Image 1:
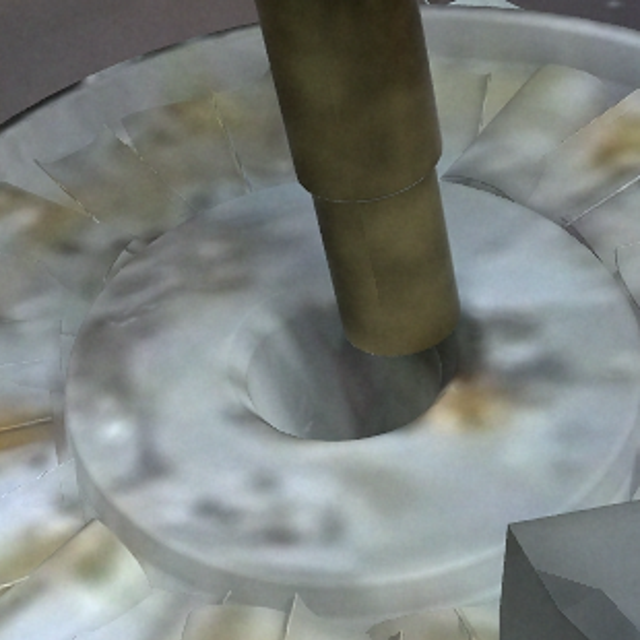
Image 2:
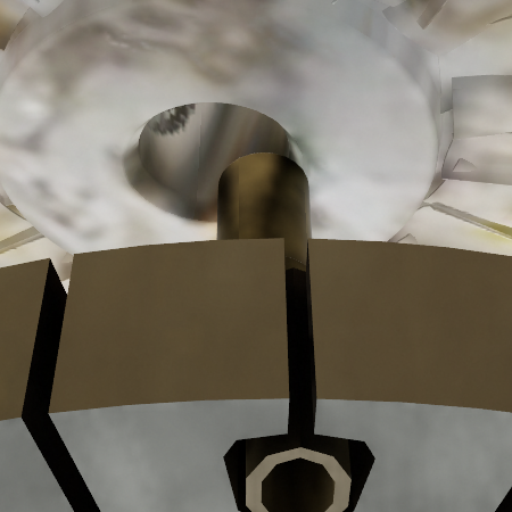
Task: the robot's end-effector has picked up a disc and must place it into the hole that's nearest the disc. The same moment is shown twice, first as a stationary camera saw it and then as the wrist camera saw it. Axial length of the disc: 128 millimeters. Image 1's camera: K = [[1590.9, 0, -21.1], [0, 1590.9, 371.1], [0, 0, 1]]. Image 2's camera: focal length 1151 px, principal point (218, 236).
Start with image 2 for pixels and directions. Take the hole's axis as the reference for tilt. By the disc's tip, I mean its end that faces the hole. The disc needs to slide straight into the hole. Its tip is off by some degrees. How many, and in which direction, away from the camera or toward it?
9 degrees, away from the camera.
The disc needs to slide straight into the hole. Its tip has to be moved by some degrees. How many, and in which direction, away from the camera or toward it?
9 degrees, toward the camera.
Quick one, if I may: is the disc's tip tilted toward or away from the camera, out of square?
Away
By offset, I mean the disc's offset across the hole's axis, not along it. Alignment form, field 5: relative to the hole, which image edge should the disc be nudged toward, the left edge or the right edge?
Left edge
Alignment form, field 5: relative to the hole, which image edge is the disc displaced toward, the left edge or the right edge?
Right edge
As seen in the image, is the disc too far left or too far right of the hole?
Too far right
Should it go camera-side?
Yes.
